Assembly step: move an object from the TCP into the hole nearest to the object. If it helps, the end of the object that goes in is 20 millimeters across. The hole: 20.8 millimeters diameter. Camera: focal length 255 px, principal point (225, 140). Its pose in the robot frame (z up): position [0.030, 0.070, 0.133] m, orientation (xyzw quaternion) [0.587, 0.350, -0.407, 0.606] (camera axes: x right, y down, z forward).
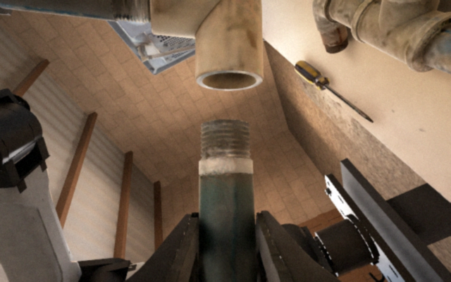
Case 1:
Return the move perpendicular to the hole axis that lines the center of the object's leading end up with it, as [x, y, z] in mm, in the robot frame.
[0.7, 1.5, -1.8]
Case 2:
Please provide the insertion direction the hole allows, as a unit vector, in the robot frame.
[-0.91, -0.05, -0.41]
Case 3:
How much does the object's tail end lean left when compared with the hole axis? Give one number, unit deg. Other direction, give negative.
-1
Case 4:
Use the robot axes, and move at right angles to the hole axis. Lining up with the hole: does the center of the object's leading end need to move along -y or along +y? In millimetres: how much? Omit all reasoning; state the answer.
+y, 1 mm
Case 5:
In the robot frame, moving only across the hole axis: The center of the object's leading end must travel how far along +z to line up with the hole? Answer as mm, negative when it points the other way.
-2
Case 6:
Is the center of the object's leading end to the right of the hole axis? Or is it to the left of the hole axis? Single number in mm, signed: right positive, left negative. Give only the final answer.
-2
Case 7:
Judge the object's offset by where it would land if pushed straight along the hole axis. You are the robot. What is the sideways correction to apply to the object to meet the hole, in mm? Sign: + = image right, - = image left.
+2 mm
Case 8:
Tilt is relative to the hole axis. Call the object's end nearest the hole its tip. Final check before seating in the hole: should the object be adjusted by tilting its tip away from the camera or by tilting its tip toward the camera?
It should be adjusted by tilting its tip 7° toward the camera.
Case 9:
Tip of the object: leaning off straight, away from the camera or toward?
Away
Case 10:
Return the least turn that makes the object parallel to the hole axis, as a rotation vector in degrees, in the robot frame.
[3, -1, -6]
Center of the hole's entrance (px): (229, 81)
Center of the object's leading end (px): (225, 125)
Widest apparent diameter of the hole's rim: 52 px
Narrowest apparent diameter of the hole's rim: 16 px
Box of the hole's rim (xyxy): [203, 73, 255, 89]
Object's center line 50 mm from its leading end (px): (227, 256)
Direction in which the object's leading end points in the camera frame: [-0.02, -0.98, 0.19]
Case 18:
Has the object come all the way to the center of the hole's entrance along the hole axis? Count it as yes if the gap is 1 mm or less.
No
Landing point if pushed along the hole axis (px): (224, 83)
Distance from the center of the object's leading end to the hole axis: 2 mm
